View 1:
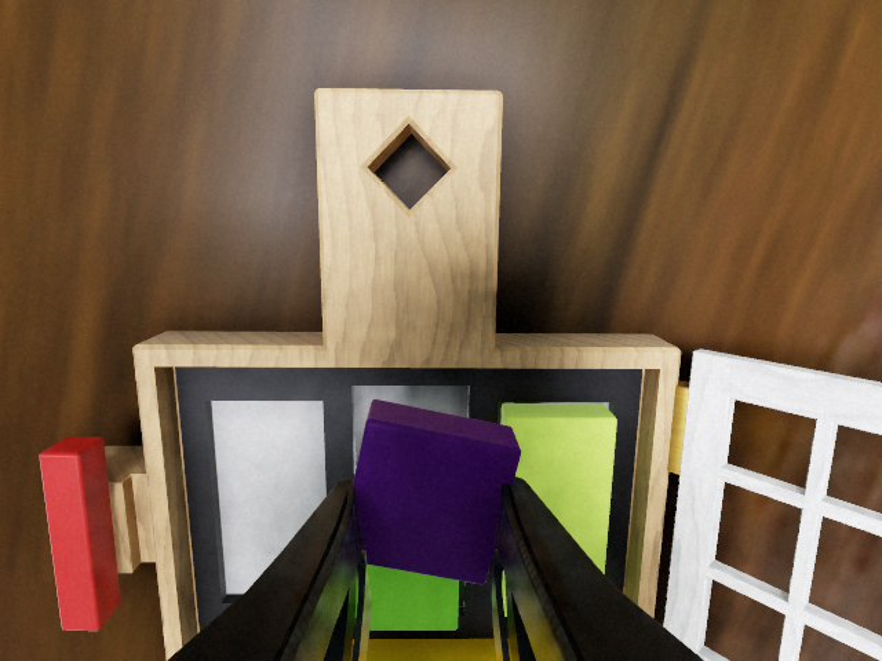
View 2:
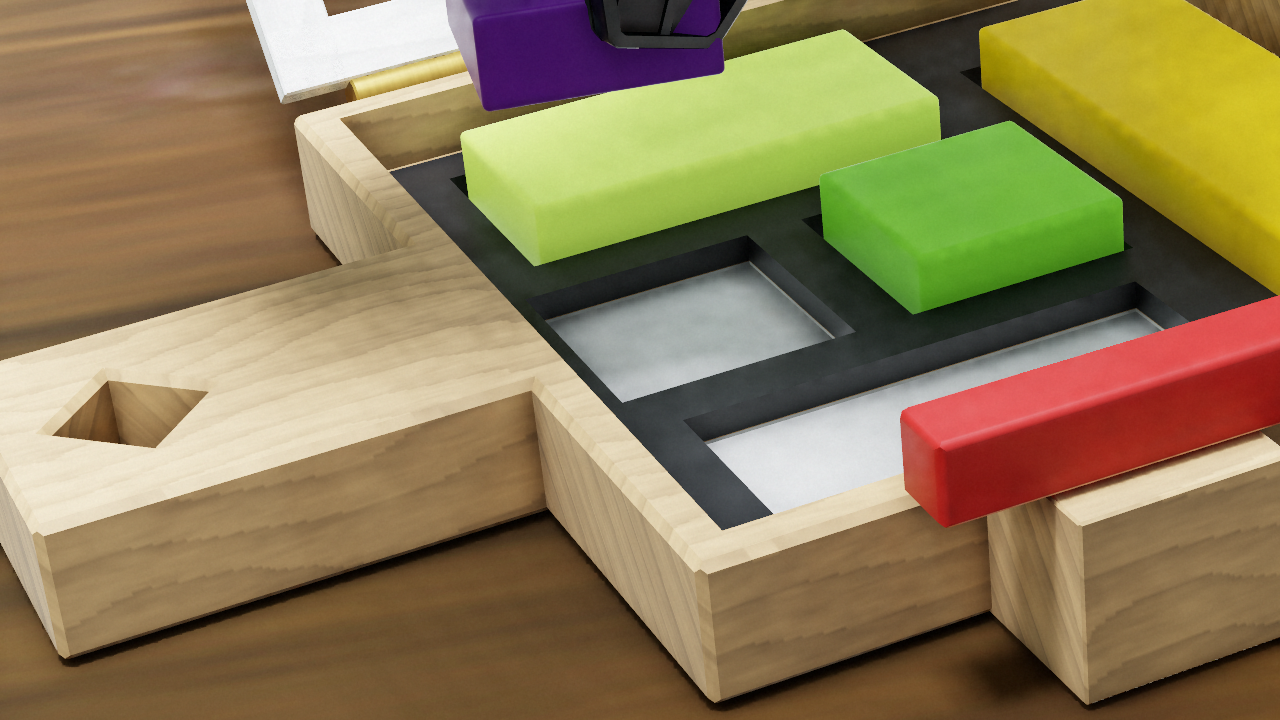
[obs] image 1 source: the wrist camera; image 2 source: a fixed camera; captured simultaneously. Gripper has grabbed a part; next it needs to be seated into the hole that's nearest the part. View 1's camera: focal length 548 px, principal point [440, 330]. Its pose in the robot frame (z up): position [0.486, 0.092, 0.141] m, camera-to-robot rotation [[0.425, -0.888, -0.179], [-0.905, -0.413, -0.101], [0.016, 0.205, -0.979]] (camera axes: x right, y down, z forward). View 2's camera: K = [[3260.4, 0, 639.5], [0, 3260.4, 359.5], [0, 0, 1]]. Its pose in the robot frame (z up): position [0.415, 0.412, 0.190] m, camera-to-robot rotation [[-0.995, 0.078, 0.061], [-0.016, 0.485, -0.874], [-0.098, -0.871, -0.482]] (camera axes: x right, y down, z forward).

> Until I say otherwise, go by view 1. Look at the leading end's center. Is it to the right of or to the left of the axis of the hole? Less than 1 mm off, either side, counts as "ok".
Right
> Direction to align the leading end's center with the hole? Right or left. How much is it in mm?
Left, 4.2 mm
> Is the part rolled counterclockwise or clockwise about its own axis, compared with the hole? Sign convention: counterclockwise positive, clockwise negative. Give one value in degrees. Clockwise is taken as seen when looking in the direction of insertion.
-12
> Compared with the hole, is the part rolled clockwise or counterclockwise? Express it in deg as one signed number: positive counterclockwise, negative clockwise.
-12
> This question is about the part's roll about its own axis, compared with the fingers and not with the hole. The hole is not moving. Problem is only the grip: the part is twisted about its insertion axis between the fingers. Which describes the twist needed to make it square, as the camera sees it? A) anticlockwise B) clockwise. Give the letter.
A
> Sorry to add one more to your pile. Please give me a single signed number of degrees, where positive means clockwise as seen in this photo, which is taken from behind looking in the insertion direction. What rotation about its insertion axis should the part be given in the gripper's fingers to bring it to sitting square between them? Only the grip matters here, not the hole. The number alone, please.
-13
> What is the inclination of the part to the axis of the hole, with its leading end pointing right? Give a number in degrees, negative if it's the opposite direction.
-1
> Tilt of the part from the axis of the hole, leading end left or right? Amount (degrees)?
Left, 1°
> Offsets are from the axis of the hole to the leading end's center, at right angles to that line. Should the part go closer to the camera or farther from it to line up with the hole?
Farther
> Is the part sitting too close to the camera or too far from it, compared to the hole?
Too close
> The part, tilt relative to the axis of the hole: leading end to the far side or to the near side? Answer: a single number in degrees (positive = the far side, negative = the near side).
-1
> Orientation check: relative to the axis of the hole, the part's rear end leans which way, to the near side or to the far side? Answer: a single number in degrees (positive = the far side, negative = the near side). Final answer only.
1
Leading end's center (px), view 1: [427, 476]
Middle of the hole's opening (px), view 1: [410, 440]
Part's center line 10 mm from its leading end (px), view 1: [428, 503]
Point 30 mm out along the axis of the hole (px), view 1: [405, 499]
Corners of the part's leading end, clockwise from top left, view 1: [372, 397], [513, 425], [479, 549], [345, 525]
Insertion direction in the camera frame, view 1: [-0.02, -0.21, 0.98]
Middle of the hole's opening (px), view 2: [687, 315]
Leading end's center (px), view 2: [583, 50]
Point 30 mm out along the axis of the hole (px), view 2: [663, 83]
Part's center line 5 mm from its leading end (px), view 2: [579, 9]
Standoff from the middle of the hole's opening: 34.4 mm
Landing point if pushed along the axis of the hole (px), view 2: [614, 316]
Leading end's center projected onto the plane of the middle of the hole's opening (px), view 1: [428, 413]
